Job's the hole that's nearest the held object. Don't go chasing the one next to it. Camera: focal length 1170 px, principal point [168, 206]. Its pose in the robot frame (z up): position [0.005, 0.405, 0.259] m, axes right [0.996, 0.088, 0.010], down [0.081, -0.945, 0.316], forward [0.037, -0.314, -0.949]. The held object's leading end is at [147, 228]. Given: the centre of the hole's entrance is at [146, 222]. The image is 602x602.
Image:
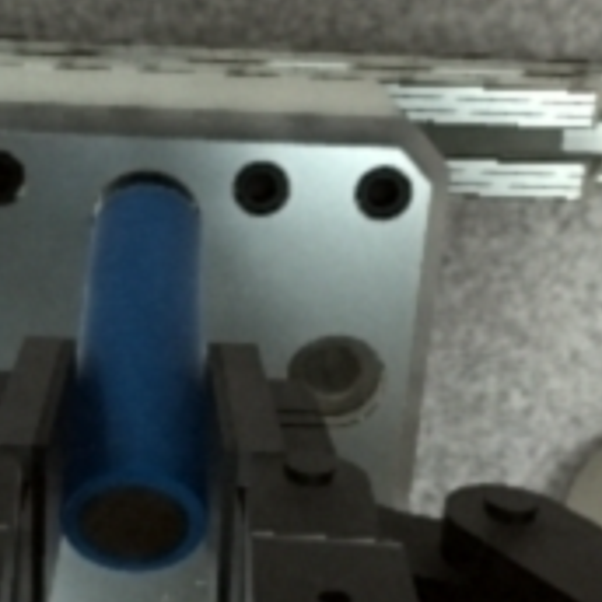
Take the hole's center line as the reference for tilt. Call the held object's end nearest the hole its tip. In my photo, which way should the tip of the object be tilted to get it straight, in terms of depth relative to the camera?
Away from the camera
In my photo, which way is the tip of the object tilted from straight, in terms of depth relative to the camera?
Toward the camera
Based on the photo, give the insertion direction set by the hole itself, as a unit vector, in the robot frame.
[0.00, 0.00, -1.00]
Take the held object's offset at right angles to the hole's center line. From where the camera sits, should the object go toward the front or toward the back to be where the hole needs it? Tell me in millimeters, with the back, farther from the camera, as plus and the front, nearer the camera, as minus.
+2.0 mm
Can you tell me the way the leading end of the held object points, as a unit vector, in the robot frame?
[0.00, 0.25, -0.97]
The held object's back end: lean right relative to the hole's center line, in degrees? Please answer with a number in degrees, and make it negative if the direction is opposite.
-0.8
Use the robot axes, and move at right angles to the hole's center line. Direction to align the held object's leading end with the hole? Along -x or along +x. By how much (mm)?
0.1 mm -x
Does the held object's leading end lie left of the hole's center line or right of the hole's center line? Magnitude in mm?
0.3 mm right
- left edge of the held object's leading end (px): [92, 226]
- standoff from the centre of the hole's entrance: 8.5 mm
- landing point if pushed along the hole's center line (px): [147, 212]
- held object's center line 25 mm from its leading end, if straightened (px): [146, 285]
